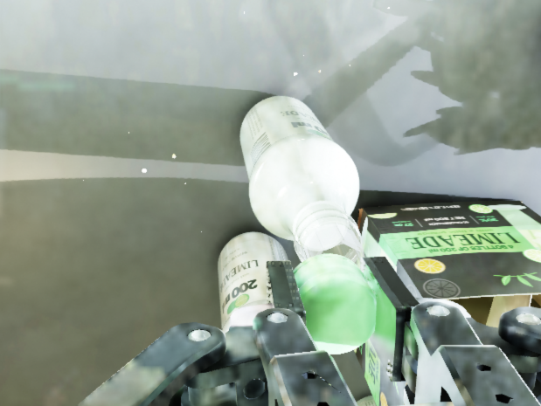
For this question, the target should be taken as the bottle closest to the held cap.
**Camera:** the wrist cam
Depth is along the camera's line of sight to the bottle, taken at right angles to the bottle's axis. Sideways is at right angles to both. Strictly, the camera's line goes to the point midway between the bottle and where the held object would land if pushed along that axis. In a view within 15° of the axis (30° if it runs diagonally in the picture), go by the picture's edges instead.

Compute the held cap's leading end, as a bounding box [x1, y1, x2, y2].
[285, 253, 365, 324]
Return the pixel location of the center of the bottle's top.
(338, 266)
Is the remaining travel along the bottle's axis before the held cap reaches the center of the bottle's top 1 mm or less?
no
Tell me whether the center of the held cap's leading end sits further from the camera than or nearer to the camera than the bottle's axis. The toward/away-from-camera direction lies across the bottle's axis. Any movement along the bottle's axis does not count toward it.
nearer
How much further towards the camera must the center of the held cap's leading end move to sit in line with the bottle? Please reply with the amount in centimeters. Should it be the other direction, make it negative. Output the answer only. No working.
-0.6
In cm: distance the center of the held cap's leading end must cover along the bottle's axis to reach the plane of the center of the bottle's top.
1.8 cm
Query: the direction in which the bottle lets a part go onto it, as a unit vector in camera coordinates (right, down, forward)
[-0.07, -0.46, 0.88]
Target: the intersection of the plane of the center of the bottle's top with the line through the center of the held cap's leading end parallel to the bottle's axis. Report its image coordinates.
(314, 260)
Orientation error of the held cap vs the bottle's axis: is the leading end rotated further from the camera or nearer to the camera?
further
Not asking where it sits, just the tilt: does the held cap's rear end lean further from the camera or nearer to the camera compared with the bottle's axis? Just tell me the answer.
nearer
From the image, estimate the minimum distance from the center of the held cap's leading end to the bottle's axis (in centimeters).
0.9
